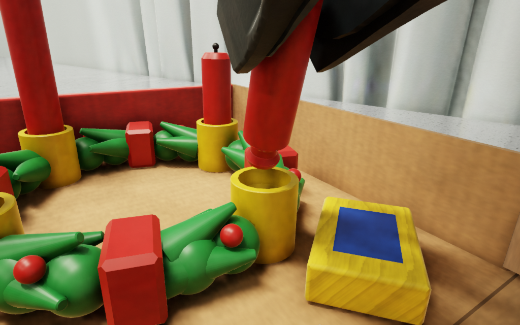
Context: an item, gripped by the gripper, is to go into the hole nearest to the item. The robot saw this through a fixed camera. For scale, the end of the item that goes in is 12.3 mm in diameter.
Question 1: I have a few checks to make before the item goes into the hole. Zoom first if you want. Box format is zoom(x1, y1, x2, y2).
zoom(200, 30, 380, 210)
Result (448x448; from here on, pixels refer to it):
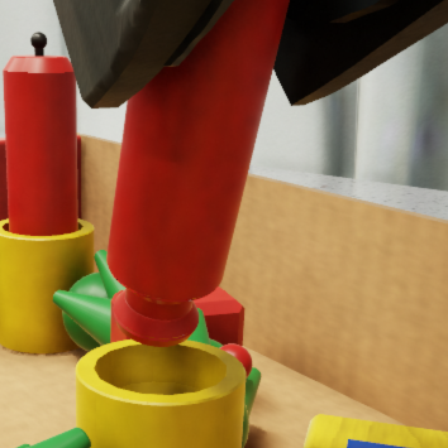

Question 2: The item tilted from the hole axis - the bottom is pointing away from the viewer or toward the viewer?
away

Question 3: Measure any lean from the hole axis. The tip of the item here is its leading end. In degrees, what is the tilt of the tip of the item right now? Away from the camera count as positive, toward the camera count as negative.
+18.4°

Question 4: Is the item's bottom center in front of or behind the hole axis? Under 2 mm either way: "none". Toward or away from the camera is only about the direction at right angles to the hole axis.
behind
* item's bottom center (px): [154, 322]
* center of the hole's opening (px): [160, 367]
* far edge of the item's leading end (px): [156, 298]
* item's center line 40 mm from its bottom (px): [205, 50]
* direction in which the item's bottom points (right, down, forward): [-0.14, 0.77, 0.62]
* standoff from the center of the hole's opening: 5 mm
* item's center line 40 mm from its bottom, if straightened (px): [161, 26]
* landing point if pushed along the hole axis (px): [153, 357]
